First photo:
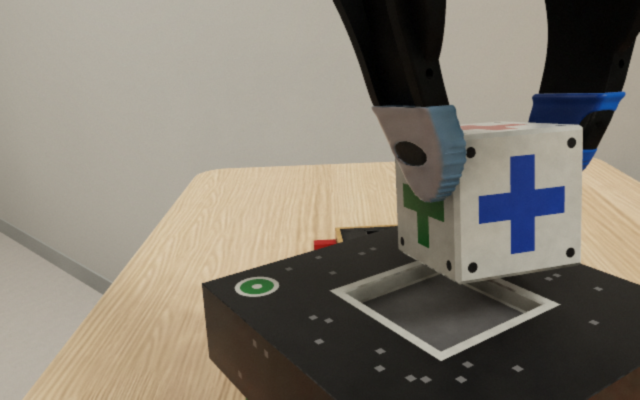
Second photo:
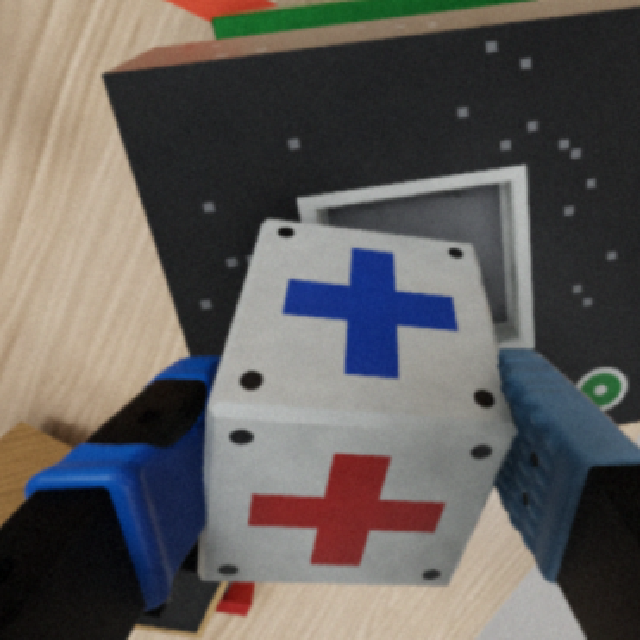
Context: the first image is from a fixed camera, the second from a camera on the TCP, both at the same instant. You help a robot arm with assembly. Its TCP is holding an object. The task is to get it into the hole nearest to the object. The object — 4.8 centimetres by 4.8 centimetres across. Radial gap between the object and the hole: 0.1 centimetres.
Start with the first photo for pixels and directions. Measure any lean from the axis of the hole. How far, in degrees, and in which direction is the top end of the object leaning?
3.7° to the left
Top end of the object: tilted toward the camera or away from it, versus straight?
Away
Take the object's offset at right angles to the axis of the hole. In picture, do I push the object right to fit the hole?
No
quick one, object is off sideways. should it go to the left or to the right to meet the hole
to the left
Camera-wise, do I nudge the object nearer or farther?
nearer
